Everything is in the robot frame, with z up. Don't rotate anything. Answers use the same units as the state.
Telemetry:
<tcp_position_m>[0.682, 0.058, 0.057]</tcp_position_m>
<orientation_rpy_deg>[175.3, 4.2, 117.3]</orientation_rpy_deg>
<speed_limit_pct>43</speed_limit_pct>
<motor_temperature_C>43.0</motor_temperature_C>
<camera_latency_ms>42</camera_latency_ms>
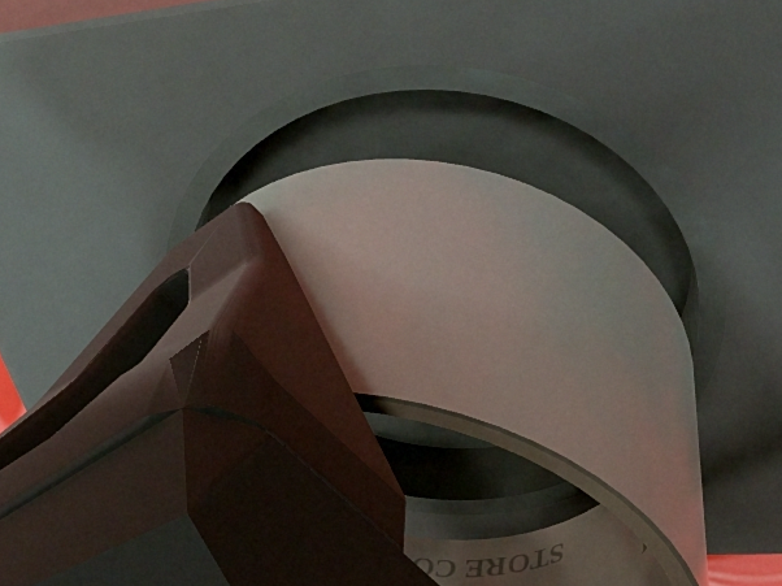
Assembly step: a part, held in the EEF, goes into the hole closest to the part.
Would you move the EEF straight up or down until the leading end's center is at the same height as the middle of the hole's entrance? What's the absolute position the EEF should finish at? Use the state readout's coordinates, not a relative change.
[0.682, 0.058, 0.039]
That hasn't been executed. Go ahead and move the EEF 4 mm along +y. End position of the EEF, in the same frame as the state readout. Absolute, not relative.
[0.682, 0.062, 0.057]
